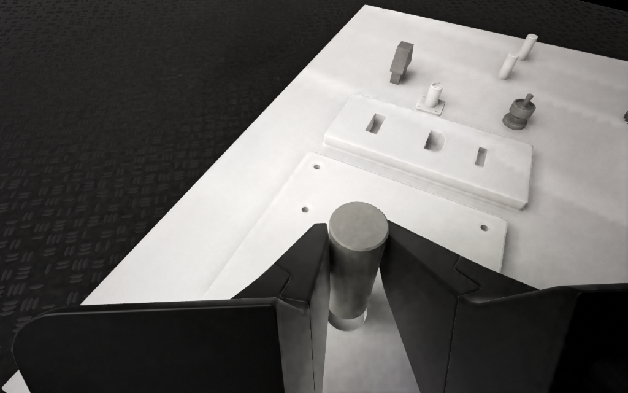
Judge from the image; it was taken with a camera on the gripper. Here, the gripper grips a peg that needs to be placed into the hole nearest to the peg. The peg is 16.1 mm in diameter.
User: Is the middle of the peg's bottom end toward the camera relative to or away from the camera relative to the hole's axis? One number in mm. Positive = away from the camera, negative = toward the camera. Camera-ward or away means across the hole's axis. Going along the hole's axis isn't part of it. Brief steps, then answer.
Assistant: Leading end at (346, 298), hole at (345, 309)
Gap along the axis ≈ 11.1 mm
Pushed straight in, it lands at (344, 309)
Its miss has a component of 0.8 px toward the camera
Scale that way ≈ 2.39 px/mm
Offset = 0.8 / 2.39 = 0.3 mm
Answer: -0.3

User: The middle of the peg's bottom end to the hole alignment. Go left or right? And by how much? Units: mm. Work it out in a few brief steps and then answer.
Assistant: Leading end at (346, 298), hole at (345, 309)
Gap along the axis ≈ 11.1 mm
Pushed straight in, it lands at (344, 309)
Its miss has a component of 1.3 px left
Scale that way ≈ 2.5 px/mm
Offset = 1.3 / 2.5 = 0.5 mm
Answer: Right, 0.5 mm

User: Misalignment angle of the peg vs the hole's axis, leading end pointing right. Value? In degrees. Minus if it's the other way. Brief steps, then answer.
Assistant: Leading end at (346, 298)
30 mm back along its center line: (353, 259)
If it were straight, that would be at (356, 261)
The difference has a component of 3.1 px left
At about 3.25 px/mm, that's 3.1 / 3.25 = 1.0 mm
Its top leans asin(1.0 / 30) = 2° that way, so its leading end points right
Answer: 2

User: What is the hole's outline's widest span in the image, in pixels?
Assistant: 43 px

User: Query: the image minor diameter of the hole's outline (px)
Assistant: 40 px

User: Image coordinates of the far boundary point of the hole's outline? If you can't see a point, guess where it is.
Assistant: (350, 289)

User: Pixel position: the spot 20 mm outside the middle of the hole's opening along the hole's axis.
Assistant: (350, 288)

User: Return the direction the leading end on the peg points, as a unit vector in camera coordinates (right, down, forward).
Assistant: [0.01, 0.64, 0.77]

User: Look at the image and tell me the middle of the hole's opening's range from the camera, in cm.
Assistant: 14.5 cm
